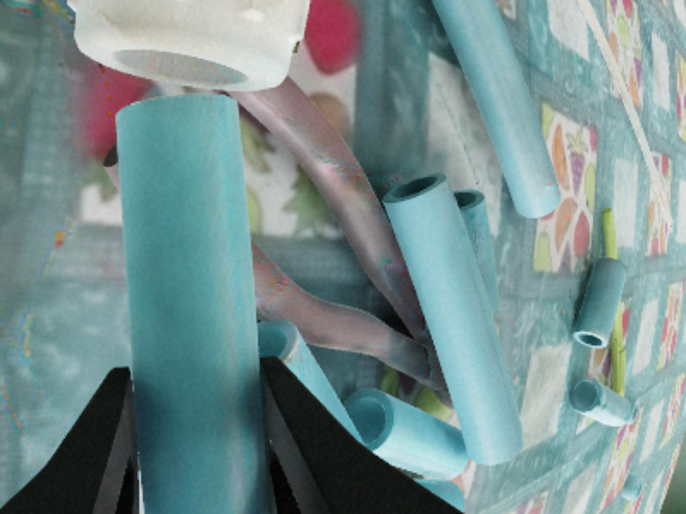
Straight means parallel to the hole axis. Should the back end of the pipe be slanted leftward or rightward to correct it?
It should be slanted leftward.
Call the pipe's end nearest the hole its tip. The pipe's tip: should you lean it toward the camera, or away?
toward
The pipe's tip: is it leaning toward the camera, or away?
away
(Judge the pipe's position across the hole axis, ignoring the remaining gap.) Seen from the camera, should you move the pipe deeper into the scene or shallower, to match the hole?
Shallower
